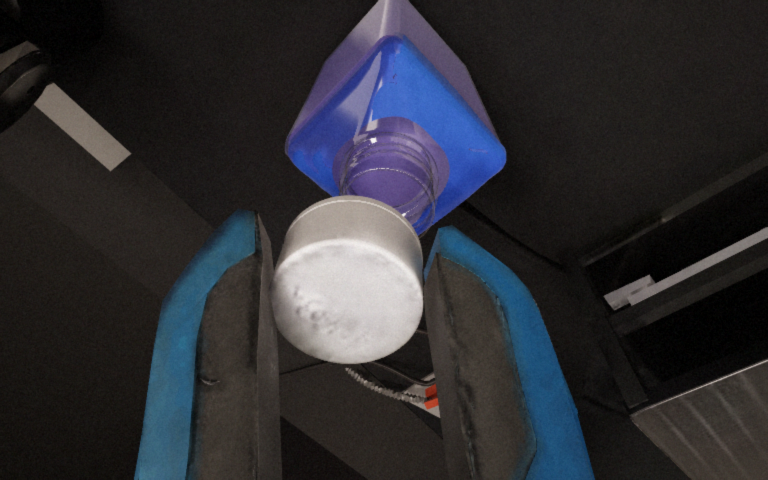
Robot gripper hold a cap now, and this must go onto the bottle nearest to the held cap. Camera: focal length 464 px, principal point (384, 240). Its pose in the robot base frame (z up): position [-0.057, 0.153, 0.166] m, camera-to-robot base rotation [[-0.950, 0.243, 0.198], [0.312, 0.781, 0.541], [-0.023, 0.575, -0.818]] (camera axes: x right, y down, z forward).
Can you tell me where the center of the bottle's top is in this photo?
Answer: (386, 210)
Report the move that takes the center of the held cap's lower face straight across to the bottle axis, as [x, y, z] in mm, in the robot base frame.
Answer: [-8.5, 4.1, 0.0]
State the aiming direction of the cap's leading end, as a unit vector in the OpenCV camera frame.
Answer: [0.02, -0.49, 0.87]
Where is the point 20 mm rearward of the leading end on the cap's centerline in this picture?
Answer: (346, 300)
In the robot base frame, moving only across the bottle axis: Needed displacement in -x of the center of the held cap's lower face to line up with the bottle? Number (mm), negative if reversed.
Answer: 8
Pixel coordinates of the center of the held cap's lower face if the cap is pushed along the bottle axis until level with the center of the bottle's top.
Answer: (359, 207)
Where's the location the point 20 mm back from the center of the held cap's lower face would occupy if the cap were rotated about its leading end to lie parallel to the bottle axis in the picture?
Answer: (346, 306)
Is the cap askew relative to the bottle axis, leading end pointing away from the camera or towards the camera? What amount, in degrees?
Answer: away, 5 degrees
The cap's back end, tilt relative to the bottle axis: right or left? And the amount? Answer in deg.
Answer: 0 degrees
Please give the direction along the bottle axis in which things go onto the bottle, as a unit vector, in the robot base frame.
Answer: [0.00, 0.00, -1.00]
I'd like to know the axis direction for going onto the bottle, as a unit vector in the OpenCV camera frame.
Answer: [0.02, -0.58, 0.82]
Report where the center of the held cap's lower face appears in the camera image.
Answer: (352, 258)
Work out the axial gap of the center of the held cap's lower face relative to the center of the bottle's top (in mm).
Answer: 29 mm
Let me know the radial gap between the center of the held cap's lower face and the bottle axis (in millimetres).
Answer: 9 mm
